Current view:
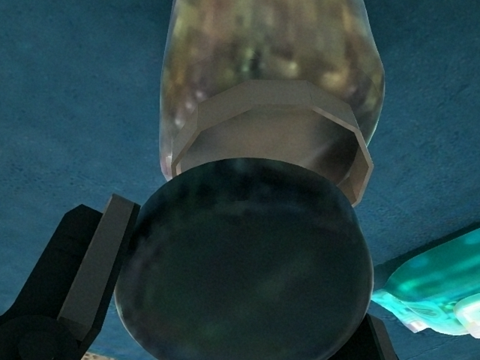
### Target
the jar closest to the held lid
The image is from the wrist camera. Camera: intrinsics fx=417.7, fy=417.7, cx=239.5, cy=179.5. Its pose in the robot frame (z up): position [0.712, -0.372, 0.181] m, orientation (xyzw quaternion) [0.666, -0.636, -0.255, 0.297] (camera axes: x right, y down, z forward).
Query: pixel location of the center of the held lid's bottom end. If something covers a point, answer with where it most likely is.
[245, 264]
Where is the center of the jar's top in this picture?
[270, 184]
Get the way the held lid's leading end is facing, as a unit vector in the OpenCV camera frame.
[-0.02, -0.53, 0.85]
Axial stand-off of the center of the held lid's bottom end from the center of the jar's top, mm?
24.0 mm
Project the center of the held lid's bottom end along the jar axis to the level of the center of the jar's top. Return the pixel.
[242, 199]
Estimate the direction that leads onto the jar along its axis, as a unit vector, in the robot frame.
[0.00, 0.00, -1.00]
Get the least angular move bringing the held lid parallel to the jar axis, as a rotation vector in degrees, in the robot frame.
[2, -14, 0]
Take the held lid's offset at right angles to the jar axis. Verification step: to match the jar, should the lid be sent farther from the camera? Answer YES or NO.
NO
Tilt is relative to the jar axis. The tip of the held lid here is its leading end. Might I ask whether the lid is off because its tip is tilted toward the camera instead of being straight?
No
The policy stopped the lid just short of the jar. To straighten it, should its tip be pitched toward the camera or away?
Its tip should be pitched toward the camera.
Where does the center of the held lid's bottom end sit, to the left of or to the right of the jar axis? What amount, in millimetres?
9.2 mm left
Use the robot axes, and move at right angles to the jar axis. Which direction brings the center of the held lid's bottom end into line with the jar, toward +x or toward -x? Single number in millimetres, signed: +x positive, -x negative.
+6.9
